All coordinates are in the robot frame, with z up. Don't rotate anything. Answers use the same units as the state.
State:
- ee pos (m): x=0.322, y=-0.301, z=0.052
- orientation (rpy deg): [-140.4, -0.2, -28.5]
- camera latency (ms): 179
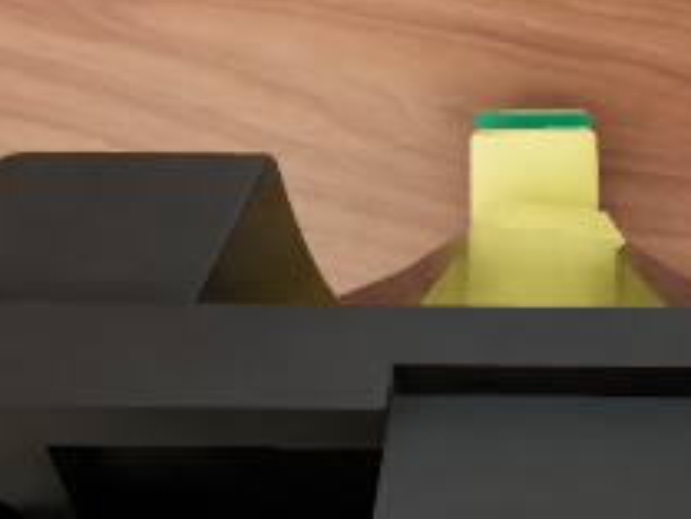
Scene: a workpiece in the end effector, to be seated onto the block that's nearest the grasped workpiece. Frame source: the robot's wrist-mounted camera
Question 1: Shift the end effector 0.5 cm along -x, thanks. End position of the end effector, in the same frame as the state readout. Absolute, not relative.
x=0.317, y=-0.301, z=0.052
